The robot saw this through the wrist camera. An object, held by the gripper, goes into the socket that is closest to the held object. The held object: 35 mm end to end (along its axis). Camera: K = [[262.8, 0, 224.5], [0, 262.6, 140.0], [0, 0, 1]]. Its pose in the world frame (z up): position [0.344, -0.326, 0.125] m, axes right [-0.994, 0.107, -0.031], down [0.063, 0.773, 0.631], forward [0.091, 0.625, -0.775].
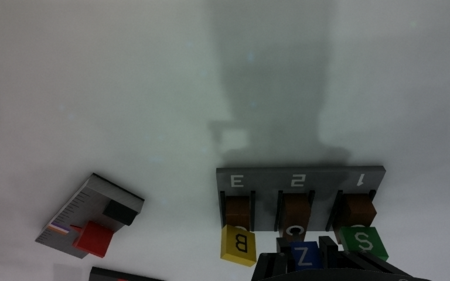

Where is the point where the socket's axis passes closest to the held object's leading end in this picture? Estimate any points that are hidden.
[295, 231]
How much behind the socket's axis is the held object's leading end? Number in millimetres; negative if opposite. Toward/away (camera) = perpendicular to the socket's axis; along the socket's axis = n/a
2
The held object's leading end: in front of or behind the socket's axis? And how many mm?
behind, 2 mm
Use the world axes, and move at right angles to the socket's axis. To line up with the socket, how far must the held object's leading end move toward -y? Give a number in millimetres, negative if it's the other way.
2
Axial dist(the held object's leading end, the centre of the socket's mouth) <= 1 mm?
yes
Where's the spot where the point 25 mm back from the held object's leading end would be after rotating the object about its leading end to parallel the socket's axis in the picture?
[301, 263]
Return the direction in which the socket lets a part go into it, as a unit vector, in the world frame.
[0.00, 0.00, -1.00]
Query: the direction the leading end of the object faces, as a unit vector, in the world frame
[0.04, 0.08, -1.00]
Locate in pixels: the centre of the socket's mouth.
[295, 230]
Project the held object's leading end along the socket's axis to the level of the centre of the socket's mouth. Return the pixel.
[295, 232]
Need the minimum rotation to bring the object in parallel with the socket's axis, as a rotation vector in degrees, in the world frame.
[-5, 2, 0]
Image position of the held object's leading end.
[295, 232]
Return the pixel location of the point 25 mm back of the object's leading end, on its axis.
[303, 262]
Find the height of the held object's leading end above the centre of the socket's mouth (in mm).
1 mm
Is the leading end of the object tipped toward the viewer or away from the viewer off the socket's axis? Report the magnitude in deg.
away, 4°
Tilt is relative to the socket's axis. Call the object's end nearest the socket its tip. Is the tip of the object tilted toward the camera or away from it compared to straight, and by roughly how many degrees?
Away from the camera, 4°
